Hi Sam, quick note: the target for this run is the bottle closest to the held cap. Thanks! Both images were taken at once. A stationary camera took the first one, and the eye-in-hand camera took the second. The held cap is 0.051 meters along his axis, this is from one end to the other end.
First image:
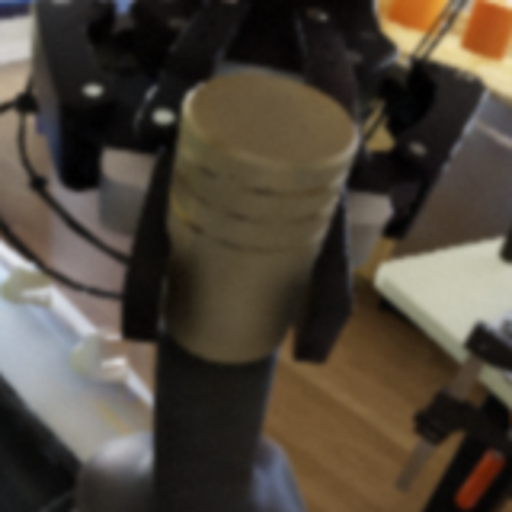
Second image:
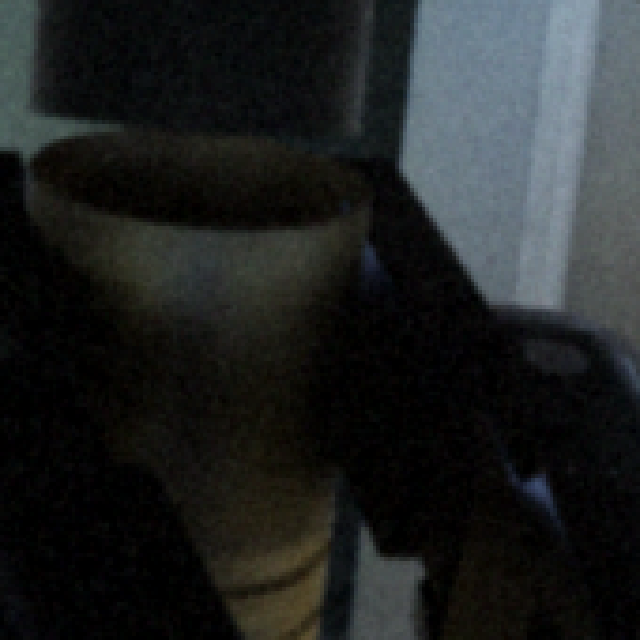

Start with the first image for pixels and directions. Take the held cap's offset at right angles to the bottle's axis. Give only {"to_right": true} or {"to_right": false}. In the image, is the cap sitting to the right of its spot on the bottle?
{"to_right": true}

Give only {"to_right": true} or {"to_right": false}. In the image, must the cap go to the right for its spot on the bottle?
{"to_right": false}

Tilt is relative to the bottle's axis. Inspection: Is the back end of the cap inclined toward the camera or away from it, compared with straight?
The back end is inclined 10° toward the camera.

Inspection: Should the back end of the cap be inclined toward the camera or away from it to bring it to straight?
The back end should be inclined 10° away from the camera.

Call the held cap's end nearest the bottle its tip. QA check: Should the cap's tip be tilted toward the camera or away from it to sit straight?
The tip should be tilted 10° toward the camera.

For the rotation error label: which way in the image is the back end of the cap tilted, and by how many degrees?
Right, 2°

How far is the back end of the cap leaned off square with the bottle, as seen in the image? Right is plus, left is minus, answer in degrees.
2°

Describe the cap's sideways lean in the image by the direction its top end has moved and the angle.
Right, 2°
